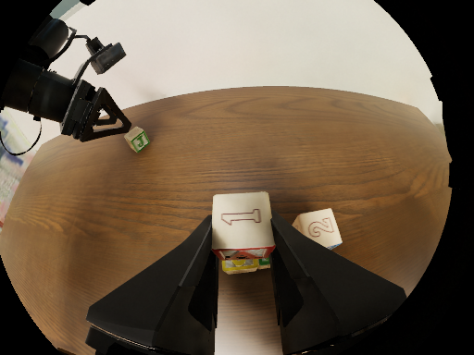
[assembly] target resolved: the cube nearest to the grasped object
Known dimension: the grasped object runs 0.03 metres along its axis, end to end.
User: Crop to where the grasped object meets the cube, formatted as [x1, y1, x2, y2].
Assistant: [200, 180, 310, 290]
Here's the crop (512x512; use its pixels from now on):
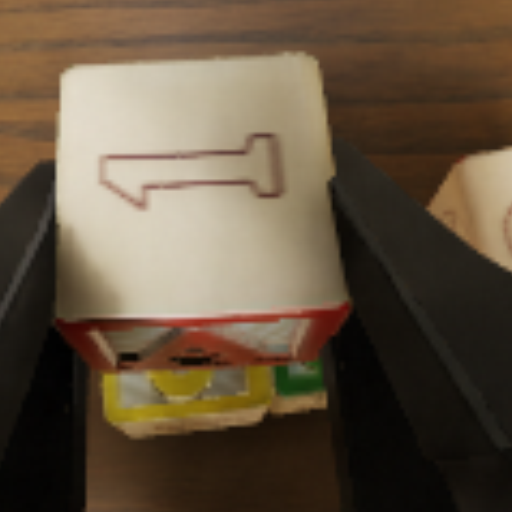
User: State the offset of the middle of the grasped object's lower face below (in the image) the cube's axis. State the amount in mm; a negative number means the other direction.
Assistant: -2.7
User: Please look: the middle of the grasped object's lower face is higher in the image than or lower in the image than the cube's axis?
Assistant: Higher
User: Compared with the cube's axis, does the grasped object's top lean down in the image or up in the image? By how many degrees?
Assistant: Up, 1°
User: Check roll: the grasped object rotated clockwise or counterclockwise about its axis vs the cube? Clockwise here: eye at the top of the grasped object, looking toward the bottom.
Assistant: Clockwise
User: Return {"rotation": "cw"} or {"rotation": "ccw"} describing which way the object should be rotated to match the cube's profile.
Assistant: {"rotation": "ccw"}
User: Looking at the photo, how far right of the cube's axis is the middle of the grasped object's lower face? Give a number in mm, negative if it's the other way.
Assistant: 4.4
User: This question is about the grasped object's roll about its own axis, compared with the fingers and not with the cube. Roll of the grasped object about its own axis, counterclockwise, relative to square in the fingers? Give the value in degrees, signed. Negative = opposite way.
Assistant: -1
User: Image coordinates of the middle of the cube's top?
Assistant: (180, 337)
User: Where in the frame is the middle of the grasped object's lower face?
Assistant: (200, 264)
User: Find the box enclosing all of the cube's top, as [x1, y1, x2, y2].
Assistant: [90, 248, 276, 427]
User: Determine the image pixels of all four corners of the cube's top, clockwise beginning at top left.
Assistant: (90, 268), (251, 248), (276, 407), (104, 427)
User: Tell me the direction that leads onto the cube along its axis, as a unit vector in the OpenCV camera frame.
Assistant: [0.05, 0.59, 0.80]
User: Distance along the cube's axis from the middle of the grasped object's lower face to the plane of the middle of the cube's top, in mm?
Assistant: Hard to tell from nearly end-on: roughly 36 to 51 mm. A side view would settle it.
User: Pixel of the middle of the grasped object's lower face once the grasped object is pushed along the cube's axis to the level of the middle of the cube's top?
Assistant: (204, 322)
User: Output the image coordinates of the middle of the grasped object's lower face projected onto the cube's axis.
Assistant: (168, 284)
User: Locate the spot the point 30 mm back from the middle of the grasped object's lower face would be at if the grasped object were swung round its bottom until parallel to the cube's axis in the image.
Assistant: (195, 183)
